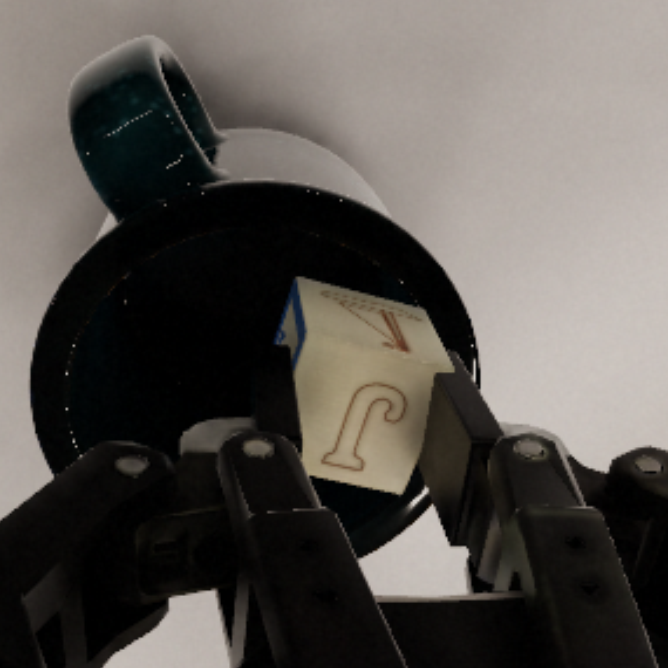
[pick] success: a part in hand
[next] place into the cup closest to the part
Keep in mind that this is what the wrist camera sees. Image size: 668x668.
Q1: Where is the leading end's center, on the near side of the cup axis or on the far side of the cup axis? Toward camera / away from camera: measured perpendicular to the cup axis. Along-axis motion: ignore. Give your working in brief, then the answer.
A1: Leading end at (340, 351), cup at (256, 409)
Gap along the axis ≈ 0.6 mm
Pushed straight in, it lands at (339, 350)
Its miss has a component of 44.0 px to the near side
Scale that way ≈ 4.01 px/mm
Offset = 44.0 / 4.01 = 11.0 mm
Answer: near side
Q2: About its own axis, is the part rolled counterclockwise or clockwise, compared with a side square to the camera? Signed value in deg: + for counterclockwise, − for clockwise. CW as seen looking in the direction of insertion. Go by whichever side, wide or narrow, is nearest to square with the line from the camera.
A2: -31
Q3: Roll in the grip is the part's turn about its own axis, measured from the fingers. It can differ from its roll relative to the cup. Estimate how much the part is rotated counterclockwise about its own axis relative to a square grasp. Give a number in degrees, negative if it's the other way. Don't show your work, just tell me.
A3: -13
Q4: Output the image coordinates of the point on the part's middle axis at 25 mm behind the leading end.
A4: (354, 407)
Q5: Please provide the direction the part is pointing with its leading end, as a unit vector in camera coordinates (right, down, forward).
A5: [0.02, -0.32, 0.95]
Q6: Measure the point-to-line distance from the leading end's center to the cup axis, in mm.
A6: 23.1 mm
